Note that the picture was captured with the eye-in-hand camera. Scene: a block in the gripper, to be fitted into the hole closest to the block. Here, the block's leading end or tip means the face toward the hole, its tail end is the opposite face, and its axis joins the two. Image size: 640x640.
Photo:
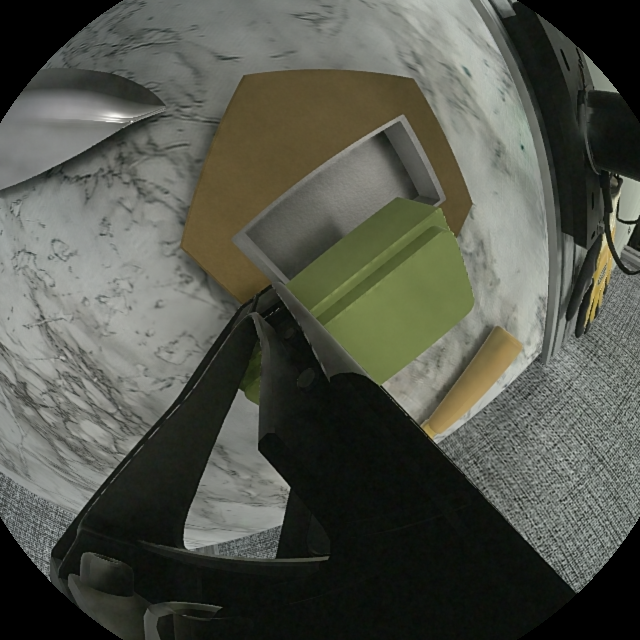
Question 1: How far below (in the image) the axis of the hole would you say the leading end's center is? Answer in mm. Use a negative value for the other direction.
25.0

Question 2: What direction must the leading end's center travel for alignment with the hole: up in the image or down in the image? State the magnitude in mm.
25.0 mm up

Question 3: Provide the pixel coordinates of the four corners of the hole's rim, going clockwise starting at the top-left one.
(239, 236), (400, 120), (440, 199), (305, 305)

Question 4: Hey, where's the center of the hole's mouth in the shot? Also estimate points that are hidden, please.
(353, 210)

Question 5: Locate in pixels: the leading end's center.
(340, 302)

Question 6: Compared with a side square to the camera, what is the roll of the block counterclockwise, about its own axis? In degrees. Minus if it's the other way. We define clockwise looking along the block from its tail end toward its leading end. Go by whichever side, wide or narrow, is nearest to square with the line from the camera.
3

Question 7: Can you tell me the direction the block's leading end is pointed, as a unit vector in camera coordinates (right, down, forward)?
[-0.27, -0.51, 0.81]

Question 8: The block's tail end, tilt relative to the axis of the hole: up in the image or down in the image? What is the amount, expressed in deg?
1° down

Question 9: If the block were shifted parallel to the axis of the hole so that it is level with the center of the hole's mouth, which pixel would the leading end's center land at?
(327, 283)
